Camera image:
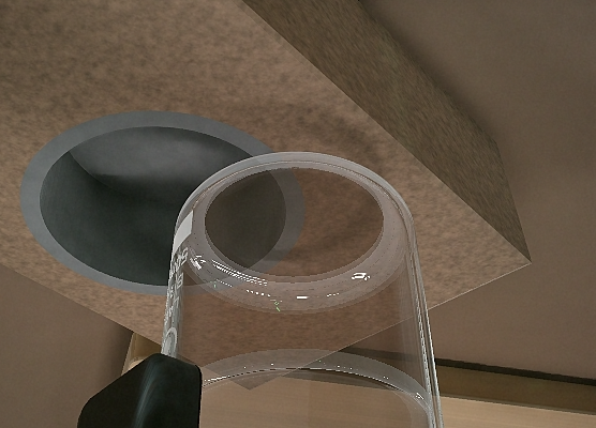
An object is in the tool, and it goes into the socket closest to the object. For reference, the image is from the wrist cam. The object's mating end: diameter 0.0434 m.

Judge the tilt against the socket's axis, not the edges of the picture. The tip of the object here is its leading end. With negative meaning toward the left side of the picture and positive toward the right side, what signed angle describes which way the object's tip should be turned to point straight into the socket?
-1.7°

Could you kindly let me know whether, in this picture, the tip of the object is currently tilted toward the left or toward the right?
The tip is tilted toward the right.

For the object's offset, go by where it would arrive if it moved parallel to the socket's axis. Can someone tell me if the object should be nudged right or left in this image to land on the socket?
It should be nudged left.

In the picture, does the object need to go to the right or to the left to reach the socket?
It needs to go to the left.

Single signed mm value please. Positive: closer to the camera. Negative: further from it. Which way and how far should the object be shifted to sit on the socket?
-4.2
